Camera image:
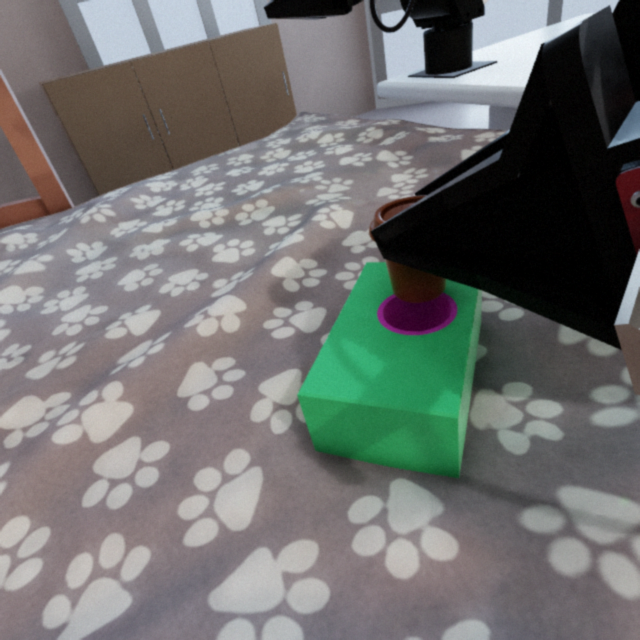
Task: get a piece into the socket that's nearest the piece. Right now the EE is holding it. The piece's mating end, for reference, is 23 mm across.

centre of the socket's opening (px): (416, 310)
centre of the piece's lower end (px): (419, 290)
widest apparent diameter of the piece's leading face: 54 px
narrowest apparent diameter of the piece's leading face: 28 px
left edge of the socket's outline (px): (382, 312)
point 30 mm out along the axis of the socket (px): (410, 236)
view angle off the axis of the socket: 53.6°
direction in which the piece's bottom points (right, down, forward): [0.21, 0.80, 0.56]
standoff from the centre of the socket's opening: 2.1 mm
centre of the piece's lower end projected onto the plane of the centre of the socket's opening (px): (419, 294)
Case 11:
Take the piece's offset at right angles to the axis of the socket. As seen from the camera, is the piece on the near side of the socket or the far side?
far
